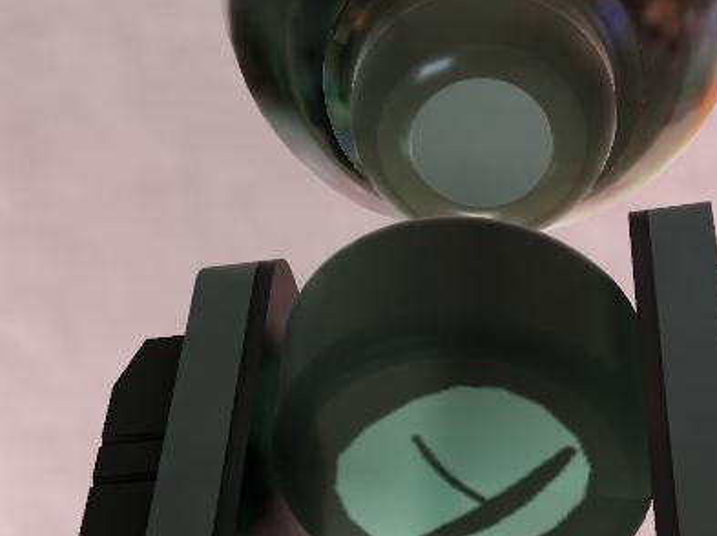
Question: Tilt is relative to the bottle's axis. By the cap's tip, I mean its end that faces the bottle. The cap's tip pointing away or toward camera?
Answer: toward
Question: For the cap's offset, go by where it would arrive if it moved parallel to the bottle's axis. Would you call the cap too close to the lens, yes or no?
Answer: No
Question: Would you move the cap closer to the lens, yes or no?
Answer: Yes
